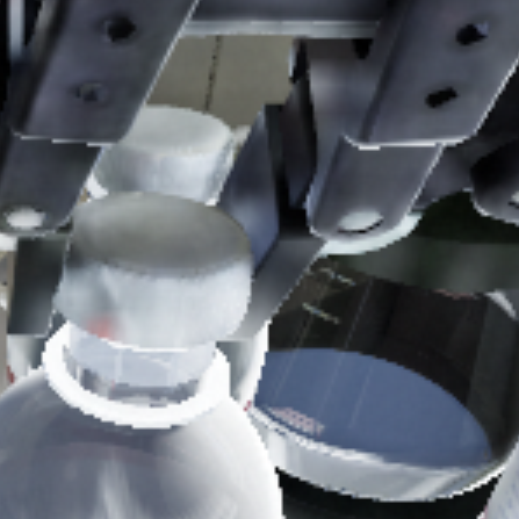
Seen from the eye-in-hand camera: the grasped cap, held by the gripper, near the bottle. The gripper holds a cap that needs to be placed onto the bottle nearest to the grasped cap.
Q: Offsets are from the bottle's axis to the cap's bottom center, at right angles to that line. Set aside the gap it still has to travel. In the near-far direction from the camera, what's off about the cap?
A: It's too near the camera.
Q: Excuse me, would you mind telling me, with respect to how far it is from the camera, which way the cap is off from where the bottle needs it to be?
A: Too near the camera
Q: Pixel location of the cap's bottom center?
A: (145,296)
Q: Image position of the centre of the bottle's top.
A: (144,310)
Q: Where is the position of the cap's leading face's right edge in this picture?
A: (245,310)
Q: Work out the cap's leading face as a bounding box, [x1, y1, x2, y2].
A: [49, 249, 245, 351]
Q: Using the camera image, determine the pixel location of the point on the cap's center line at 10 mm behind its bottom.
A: (154,239)
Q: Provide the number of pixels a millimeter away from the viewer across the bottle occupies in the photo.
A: 3.3
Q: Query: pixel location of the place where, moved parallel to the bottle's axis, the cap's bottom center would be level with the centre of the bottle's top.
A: (139,334)
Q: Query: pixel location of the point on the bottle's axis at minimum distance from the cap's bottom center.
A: (150,273)
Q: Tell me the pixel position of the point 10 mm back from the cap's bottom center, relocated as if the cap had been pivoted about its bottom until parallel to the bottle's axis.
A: (154,240)
